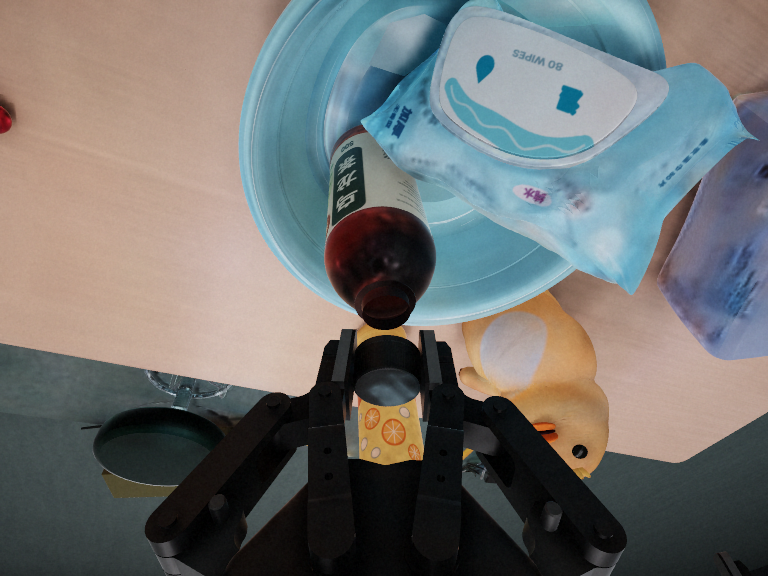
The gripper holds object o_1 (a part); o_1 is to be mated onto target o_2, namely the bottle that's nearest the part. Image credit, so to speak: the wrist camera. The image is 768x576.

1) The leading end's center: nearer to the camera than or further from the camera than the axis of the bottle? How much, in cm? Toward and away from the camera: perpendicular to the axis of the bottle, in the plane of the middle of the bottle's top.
0.15 cm further
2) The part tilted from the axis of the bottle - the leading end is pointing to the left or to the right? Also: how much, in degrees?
5° right
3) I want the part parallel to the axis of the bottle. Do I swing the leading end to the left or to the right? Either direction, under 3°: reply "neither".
Left
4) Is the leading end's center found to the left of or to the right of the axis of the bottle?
Left
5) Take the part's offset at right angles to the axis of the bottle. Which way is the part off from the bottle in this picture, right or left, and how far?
Left, 2.0 mm
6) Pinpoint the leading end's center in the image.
(387, 356)
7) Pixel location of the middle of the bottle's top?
(385, 304)
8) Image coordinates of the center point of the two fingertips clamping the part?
(387, 353)
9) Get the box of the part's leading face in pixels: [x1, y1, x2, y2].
[354, 334, 420, 377]
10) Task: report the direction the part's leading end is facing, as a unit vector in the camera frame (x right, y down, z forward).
[0.02, -0.67, 0.75]
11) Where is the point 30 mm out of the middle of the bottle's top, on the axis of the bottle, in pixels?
(390, 348)
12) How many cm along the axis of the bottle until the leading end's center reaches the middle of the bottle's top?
3.37 cm
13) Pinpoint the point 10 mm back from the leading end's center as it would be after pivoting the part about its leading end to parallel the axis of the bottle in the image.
(389, 374)
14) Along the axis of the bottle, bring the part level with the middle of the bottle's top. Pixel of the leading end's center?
(381, 306)
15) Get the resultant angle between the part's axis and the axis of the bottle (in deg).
5
